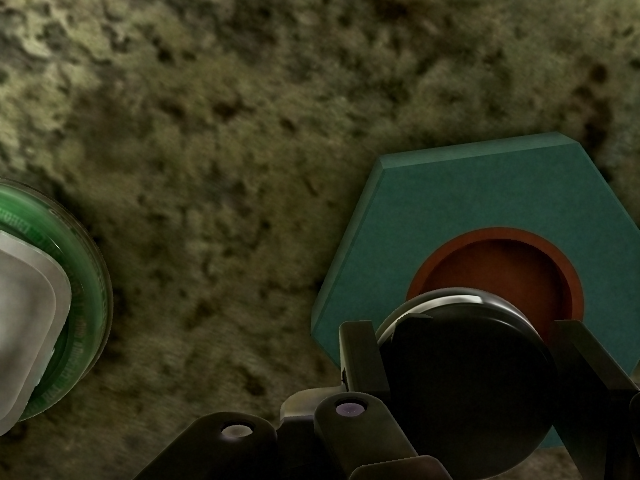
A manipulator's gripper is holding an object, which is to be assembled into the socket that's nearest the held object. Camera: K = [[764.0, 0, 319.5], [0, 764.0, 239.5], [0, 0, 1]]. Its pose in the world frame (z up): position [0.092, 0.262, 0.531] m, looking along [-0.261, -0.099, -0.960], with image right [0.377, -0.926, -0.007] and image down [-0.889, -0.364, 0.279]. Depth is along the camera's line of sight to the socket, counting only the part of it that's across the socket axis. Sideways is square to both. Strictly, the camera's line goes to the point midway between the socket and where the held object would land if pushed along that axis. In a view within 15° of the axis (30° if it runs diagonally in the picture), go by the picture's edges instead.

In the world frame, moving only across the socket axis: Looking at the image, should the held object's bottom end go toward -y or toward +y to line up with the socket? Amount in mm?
16 mm -y
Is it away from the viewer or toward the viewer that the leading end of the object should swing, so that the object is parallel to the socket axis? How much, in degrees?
1° toward
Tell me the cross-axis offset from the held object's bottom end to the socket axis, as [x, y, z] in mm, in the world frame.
[5.3, -16.2, 0.0]
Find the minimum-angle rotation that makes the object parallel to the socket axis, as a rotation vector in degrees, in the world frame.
[1, -1, 0]
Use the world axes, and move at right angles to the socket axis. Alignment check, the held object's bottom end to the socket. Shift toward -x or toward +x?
+x
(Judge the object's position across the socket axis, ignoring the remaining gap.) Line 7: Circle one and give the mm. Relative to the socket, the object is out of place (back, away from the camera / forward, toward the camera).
Forward, toward the camera, 9 mm
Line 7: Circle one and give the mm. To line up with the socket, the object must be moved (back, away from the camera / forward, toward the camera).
Back, away from the camera, 9 mm
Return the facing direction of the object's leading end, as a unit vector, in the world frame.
[-0.02, -0.01, -1.00]
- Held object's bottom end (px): (453, 371)
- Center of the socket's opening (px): (493, 313)
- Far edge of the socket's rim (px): (522, 377)
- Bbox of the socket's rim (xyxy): [416, 238, 572, 384]
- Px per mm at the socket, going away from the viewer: 3.4
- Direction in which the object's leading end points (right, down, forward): [0.01, -0.26, 0.97]
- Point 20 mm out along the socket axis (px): (510, 343)
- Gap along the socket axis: 38 mm
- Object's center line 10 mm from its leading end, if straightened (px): (461, 392)
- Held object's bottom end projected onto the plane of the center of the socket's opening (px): (431, 309)
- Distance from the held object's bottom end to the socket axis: 17 mm
